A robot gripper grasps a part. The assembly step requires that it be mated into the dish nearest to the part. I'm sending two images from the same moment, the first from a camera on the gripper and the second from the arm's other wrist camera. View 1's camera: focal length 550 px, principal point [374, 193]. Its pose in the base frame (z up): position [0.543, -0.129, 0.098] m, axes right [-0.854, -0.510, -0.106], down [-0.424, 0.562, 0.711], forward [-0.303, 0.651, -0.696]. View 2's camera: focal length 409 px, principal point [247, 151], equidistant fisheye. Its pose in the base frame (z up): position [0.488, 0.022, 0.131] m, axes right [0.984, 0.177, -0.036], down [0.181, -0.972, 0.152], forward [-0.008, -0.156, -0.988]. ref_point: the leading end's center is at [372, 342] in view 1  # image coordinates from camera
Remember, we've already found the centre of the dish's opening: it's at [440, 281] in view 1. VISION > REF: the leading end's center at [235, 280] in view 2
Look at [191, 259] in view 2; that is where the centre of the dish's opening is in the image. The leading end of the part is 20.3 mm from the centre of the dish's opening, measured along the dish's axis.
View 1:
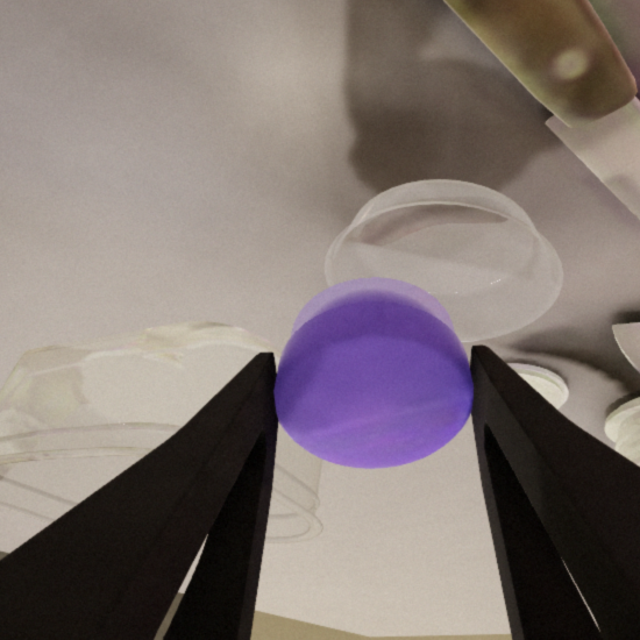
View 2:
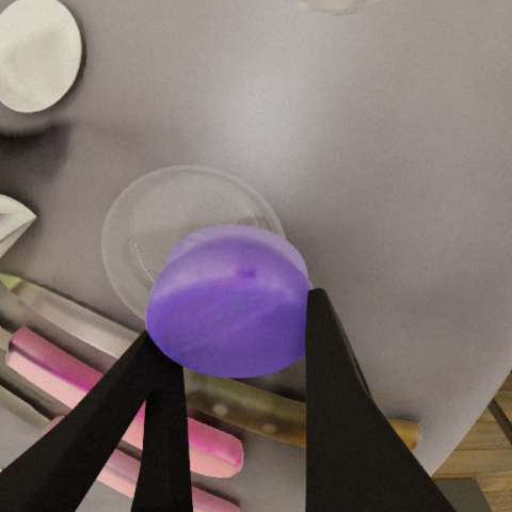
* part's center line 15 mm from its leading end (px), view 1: [373, 394]
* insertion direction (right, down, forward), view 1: [0.11, -0.71, 0.70]
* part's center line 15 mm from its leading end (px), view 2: [231, 324]
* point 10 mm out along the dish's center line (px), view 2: [186, 272]
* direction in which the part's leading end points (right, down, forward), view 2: [0.04, -0.46, 0.89]
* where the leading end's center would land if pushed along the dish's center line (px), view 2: [239, 250]
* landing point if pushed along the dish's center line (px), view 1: [381, 270]
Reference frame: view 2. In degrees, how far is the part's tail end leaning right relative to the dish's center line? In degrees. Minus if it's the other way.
5
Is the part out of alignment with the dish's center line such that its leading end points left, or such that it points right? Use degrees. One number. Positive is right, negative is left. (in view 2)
-5
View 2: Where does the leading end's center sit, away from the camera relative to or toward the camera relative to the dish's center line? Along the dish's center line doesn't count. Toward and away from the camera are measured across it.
toward
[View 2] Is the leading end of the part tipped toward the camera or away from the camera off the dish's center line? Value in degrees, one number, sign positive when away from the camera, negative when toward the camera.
-18
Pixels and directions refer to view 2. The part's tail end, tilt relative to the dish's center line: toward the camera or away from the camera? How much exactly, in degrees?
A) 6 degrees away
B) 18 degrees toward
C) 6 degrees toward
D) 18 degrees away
D
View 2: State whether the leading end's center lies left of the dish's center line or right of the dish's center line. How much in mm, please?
right, 14 mm
